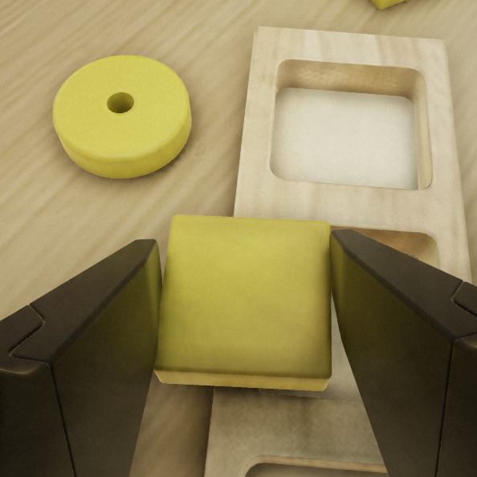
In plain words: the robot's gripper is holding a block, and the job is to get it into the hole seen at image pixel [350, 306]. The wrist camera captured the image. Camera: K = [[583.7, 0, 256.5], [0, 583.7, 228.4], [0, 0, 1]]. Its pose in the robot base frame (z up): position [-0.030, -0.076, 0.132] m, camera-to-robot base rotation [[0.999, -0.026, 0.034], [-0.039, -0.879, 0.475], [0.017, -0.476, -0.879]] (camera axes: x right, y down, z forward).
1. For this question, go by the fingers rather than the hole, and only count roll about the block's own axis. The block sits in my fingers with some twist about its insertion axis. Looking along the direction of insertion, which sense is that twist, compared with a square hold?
Clockwise
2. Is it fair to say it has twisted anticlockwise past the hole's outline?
Yes
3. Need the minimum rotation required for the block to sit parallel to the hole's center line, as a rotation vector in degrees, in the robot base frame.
[0, 1, 0]
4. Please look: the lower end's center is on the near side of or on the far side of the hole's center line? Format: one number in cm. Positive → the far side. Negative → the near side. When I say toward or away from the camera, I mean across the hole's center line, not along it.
-0.83
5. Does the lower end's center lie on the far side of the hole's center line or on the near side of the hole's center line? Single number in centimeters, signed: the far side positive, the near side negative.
-0.83
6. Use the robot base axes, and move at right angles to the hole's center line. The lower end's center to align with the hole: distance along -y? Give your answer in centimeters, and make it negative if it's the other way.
-0.21
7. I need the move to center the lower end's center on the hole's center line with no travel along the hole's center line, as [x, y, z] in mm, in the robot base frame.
[22.2, 2.1, 0.0]
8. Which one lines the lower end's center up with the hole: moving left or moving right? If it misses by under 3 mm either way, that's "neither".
right
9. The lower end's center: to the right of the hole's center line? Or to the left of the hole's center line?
left
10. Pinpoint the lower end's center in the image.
[247, 309]
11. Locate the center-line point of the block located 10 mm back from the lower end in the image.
[246, 290]
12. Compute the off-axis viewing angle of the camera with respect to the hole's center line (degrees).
23.0
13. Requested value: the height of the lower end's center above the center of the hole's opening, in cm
0.58
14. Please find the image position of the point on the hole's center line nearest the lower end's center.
[354, 296]
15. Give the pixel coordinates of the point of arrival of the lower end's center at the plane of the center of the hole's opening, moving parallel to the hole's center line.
[246, 319]
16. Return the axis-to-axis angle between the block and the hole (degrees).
0.8
